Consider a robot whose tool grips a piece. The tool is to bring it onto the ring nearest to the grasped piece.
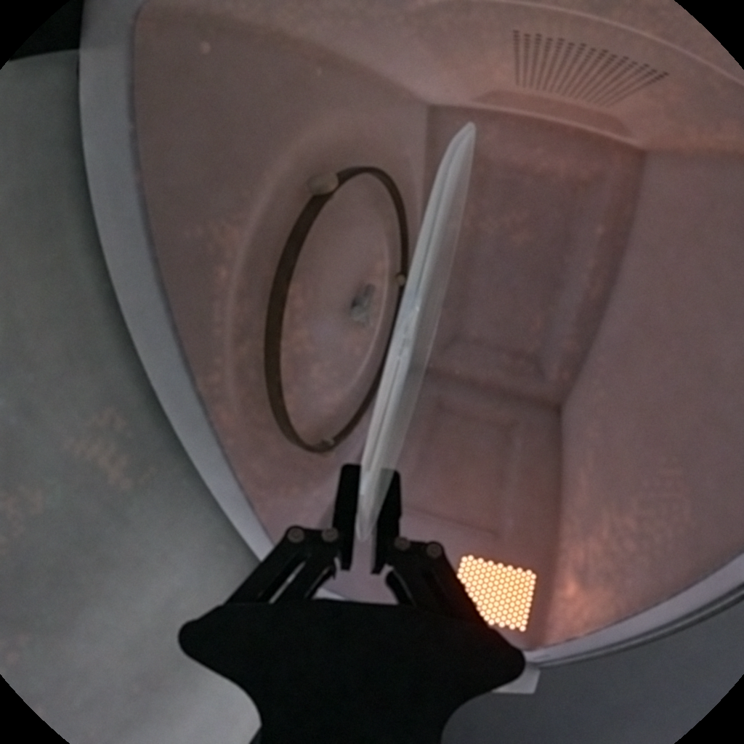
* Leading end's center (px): (403, 328)
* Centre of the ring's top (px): (365, 314)
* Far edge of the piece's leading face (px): (406, 327)
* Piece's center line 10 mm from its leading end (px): (419, 332)
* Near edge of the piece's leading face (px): (392, 331)
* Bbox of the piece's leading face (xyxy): [351, 147, 445, 506]
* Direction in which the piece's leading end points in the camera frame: [-0.96, -0.26, 0.08]
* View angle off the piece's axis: 88.5 degrees
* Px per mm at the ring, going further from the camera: 0.6
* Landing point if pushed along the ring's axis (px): (364, 319)
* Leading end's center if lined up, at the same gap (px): (404, 323)
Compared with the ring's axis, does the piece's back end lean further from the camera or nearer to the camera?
Further
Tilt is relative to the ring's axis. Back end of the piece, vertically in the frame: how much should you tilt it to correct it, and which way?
1.6°, up
